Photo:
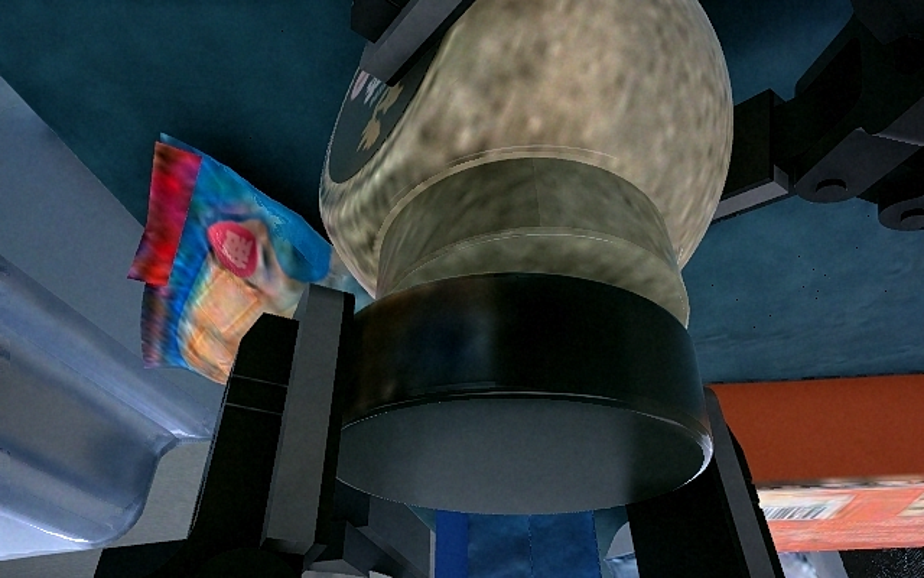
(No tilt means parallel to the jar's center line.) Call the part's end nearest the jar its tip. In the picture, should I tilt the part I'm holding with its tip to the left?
Yes
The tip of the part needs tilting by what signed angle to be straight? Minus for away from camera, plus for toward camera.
-7°
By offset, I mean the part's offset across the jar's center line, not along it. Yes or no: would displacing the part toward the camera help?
Yes
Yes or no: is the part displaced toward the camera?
No
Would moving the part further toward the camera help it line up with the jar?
Yes
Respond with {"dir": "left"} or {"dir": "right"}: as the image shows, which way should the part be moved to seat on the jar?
{"dir": "right"}
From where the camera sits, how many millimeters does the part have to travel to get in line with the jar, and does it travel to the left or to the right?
4 mm, to the right
